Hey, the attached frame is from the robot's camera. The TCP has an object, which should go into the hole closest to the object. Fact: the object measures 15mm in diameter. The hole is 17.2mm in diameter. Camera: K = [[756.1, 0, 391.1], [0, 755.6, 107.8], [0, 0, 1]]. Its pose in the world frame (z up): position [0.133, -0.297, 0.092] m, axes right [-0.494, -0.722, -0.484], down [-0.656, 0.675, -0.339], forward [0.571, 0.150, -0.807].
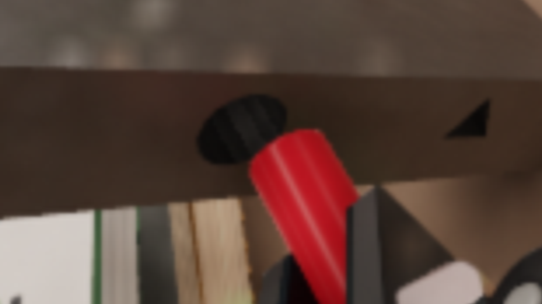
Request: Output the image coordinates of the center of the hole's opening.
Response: (242, 130)
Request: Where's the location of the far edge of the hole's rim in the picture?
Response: (258, 155)
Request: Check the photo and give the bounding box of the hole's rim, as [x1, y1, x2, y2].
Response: [197, 94, 286, 165]
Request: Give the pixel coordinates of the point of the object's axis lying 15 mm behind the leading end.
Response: (323, 220)
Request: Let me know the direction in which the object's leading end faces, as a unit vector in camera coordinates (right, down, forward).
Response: [-0.50, -0.77, 0.40]
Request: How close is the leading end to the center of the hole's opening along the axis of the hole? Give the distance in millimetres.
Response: 6.5 mm
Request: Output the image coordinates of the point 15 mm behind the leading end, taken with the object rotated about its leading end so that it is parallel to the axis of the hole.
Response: (321, 212)
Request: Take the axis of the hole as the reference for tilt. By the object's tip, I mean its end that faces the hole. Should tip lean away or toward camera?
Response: away
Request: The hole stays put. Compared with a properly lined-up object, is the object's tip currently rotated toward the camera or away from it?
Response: The tip is rotated 11.4° toward the camera.
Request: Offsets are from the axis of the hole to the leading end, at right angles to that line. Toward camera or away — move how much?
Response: 3.2 mm toward the camera.
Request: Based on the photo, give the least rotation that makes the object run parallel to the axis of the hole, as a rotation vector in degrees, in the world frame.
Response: [0, 10, 5]
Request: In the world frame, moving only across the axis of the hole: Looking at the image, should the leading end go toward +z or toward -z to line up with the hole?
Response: +z
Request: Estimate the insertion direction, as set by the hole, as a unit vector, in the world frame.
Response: [1.00, 0.00, 0.00]
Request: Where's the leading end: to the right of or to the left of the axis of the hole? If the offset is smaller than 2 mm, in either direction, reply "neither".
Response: Right
